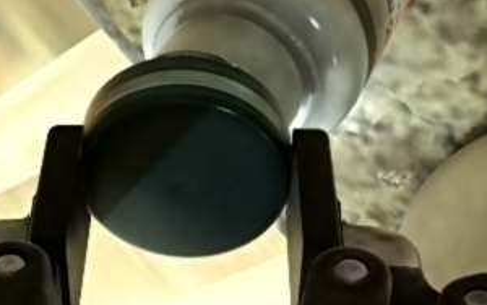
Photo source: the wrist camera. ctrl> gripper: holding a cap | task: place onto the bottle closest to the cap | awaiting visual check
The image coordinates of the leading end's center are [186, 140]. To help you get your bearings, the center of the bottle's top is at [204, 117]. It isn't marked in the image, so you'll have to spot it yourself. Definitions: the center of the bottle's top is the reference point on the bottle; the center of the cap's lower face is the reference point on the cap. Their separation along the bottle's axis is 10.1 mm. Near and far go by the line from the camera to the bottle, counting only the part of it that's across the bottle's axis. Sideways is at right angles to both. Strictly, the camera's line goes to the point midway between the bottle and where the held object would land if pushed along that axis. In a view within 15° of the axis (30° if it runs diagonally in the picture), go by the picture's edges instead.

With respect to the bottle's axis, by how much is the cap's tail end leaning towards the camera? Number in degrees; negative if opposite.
10
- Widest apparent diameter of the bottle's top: 158 px
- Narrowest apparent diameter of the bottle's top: 115 px
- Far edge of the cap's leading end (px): [145, 207]
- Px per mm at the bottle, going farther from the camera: 3.6
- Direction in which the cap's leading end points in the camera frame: [0.07, -0.65, 0.75]
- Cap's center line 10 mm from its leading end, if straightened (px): [164, 170]
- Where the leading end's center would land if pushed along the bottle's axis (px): [206, 111]
